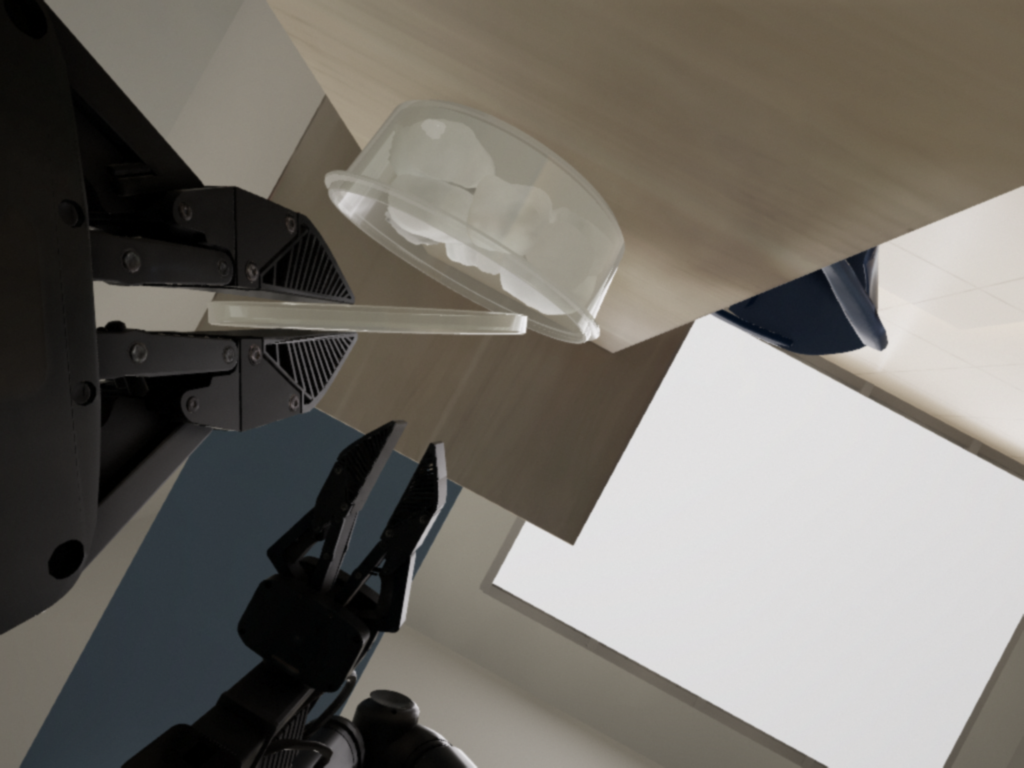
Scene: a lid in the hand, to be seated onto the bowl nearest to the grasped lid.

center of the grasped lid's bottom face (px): (380, 309)
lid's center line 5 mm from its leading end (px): (379, 319)
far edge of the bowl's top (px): (448, 287)
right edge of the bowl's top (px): (578, 344)
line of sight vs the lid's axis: 89 degrees
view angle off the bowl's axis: 81 degrees
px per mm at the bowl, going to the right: 1.9
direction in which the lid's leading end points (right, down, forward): [0.04, -0.99, -0.12]
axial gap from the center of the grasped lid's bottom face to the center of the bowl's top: 36 mm
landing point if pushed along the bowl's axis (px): (412, 250)
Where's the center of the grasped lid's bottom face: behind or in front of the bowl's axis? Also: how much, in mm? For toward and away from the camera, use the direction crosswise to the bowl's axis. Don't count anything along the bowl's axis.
Unclear from this view: somewhere between 8 mm behind and 22 mm behind. A closer look or another angle would help.
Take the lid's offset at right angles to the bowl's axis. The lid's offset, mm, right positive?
-28 mm
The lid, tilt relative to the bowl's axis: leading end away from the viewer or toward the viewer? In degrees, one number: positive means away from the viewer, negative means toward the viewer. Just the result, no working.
-1
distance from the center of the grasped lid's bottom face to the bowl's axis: 30 mm
